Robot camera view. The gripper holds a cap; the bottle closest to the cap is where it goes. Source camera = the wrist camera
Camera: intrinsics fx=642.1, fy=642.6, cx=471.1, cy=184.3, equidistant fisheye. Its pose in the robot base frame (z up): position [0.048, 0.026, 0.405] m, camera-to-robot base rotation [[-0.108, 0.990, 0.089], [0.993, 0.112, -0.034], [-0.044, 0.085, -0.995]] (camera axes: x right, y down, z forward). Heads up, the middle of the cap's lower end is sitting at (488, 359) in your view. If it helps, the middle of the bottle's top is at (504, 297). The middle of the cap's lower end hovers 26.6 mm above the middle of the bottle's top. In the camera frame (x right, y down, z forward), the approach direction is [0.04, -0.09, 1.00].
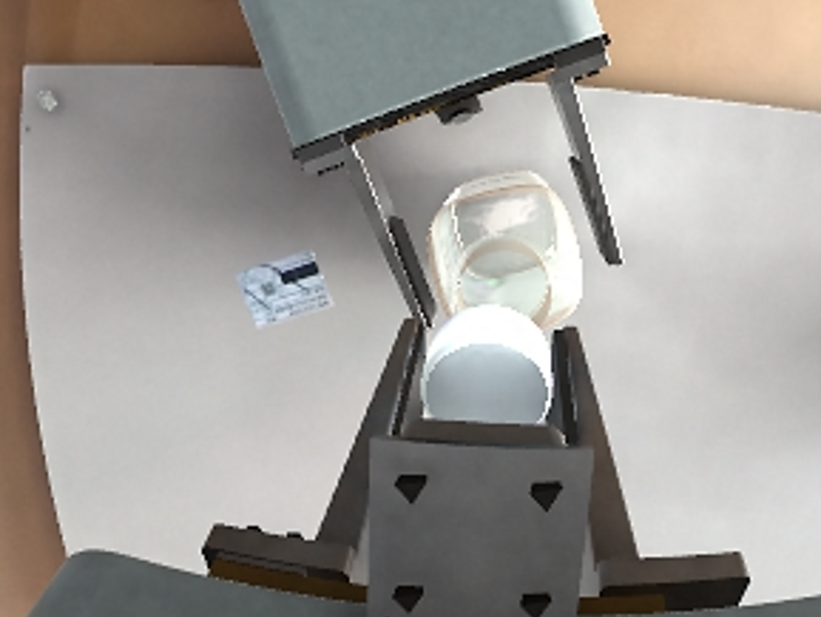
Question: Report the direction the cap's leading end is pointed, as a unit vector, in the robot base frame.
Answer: [-0.17, 0.00, -0.99]
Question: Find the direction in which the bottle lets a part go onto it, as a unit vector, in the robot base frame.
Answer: [0.00, 0.00, -1.00]
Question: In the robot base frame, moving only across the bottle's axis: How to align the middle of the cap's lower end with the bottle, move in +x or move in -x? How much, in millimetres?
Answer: -x, 13.4 mm
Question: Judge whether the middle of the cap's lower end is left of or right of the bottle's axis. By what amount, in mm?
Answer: left, 4.6 mm
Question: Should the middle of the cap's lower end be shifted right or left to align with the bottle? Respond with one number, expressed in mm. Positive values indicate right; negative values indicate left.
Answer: 4.6
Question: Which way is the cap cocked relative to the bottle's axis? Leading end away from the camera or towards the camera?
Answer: towards
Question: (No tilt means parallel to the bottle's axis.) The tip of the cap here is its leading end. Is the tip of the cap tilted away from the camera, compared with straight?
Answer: No
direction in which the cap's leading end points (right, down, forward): [0.06, -0.25, 0.97]
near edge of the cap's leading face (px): (489, 305)
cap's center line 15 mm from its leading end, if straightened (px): (487, 378)
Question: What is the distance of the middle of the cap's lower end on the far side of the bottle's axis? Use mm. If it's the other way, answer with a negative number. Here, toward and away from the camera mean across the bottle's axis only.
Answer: 13.0
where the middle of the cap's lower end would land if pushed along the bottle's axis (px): (490, 333)
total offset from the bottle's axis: 13.7 mm
